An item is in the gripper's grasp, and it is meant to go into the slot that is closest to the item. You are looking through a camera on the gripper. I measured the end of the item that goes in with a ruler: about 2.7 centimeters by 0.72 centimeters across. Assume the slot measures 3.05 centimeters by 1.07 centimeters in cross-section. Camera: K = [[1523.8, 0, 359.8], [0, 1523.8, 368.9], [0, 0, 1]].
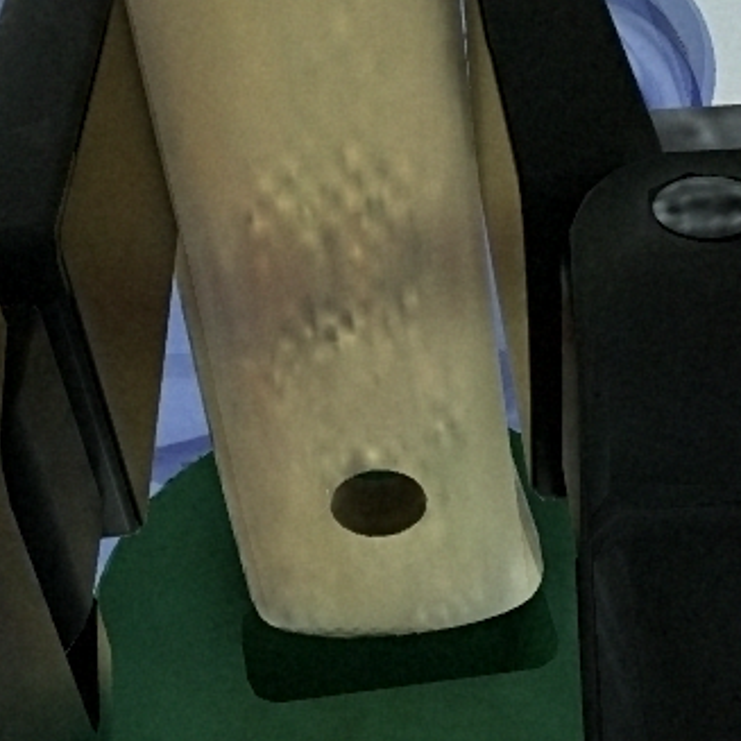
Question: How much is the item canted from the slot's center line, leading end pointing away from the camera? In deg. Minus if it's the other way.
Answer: -5

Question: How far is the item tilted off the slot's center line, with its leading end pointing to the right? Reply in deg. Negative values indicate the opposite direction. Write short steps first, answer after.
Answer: Leading end at (404, 613)
50 mm back along its center line: (332, 182)
If it were straight, that would be at (465, 225)
The difference has a component of 140.1 px to the left
At about 13.77 px/mm, that's 140.1 / 13.77 = 10.2 mm
Its rear end leans asin(10.2 / 50) = 12° that way, so its leading end points to the right
Final answer: 12

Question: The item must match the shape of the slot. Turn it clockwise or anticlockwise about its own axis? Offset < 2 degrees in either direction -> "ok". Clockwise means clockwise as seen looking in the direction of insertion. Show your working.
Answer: Across its leading end, its midline runs from (310, 624) to (499, 603)
Matched to the slot, that would run from (311, 634) to (496, 592)
So it's rolled about 8° clockwise
Final answer: Anticlockwise

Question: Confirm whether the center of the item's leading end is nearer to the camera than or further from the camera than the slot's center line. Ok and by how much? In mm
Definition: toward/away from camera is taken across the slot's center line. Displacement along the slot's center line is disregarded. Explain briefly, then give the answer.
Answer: Leading end at (404, 613), slot at (400, 637)
Gap along the axis ≈ 3.3 mm
Pushed straight in, it lands at (401, 632)
Its miss has a component of 4.9 px further from the camera
Scale that way ≈ 8.8 px/mm
Offset = 4.9 / 8.8 = 0.6 mm
Final answer: Further, 0.6 mm
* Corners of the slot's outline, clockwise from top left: (236, 609), (537, 573), (566, 665), (251, 706)
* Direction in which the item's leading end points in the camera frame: [0.13, 0.74, 0.66]
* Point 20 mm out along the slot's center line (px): (419, 513)
